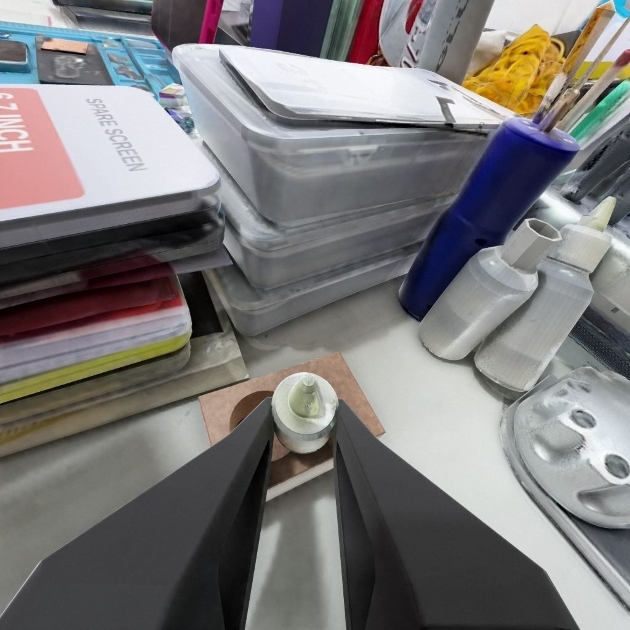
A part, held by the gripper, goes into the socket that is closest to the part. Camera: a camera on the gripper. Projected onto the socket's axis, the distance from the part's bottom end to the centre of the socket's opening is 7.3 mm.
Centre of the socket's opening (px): (265, 423)
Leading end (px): (302, 422)
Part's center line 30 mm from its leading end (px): (304, 391)
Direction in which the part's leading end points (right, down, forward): [-0.06, 0.59, 0.80]
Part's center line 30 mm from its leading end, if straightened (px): (319, 387)
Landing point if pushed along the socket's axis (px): (299, 428)
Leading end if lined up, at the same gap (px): (267, 417)

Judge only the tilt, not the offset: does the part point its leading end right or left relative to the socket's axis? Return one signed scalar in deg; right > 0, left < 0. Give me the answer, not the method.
7

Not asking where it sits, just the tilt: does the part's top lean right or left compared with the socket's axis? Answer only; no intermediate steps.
Left

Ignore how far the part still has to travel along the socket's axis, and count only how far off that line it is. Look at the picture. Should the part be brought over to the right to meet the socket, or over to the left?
left

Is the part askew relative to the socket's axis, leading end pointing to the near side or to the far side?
Far side

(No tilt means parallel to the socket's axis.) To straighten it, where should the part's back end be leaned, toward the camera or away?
It should be leaned away from the camera.
